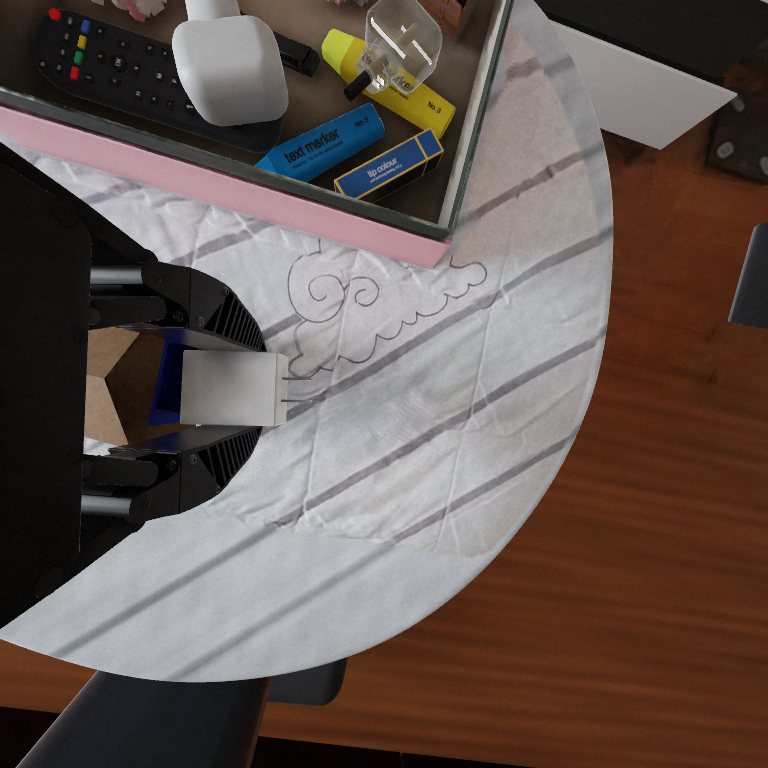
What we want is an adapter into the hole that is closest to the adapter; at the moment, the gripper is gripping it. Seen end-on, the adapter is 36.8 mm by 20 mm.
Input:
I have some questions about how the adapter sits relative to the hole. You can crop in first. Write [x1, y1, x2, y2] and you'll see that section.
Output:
[130, 260, 350, 480]
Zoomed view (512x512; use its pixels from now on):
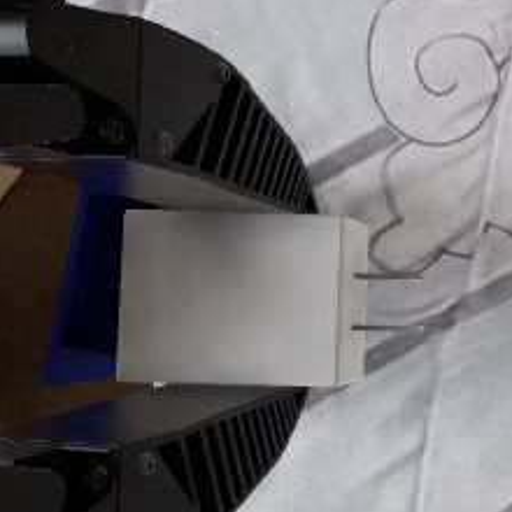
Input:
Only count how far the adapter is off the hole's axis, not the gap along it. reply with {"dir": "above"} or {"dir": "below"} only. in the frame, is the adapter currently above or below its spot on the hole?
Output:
{"dir": "below"}
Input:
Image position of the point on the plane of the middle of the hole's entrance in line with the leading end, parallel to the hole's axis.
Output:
(109, 288)
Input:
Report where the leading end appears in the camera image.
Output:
(144, 296)
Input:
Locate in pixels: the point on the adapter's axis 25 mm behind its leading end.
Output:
(256, 299)
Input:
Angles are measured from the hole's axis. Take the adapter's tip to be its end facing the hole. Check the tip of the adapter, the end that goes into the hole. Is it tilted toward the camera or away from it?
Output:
Toward the camera
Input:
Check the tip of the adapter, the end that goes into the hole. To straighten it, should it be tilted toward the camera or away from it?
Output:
Away from it
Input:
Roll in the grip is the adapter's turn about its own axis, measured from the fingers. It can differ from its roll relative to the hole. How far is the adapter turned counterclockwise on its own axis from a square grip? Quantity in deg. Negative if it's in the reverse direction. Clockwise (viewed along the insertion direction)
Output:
-2
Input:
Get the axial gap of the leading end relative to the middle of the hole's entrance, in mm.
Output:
8.8
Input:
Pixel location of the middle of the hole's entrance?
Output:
(109, 280)
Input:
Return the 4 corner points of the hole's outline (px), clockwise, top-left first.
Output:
(89, 191), (158, 203), (126, 358), (54, 366)
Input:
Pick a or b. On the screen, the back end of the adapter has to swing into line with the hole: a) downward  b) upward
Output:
a
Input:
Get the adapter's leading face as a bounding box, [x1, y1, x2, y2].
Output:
[112, 208, 171, 382]
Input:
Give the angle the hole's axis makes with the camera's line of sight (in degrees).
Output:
51
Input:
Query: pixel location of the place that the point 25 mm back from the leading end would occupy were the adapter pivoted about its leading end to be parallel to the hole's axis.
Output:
(245, 321)
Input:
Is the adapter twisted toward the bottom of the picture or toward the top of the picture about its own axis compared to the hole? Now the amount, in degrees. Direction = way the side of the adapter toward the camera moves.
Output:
3° up
